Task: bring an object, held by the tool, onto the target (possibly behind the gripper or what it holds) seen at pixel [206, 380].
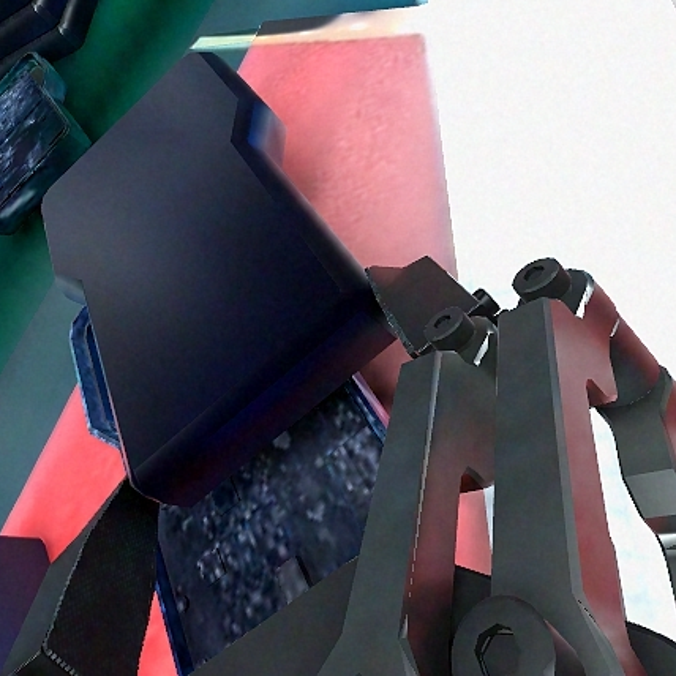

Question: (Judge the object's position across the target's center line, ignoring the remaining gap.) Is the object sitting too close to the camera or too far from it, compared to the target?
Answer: Too far
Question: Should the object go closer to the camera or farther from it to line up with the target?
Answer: Closer
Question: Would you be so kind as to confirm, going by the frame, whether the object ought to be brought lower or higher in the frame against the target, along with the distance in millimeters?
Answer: Lower, 37.6 mm
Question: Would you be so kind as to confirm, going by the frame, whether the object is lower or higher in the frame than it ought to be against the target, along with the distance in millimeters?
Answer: Higher, 37.6 mm
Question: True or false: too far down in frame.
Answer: False
